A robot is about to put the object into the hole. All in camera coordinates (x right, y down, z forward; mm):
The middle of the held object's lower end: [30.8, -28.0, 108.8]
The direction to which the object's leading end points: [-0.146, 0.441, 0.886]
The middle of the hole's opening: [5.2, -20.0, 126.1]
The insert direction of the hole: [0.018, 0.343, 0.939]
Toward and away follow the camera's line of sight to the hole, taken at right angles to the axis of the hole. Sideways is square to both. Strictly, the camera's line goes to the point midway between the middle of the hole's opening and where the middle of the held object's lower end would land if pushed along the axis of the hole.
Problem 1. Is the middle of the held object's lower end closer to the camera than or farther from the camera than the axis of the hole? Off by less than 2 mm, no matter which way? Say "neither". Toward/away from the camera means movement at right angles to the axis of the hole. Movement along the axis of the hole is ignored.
Farther
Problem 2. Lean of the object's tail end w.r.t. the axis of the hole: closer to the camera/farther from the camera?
Farther
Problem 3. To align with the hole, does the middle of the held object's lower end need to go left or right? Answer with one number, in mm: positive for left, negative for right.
24.7
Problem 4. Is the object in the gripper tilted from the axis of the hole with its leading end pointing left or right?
Left
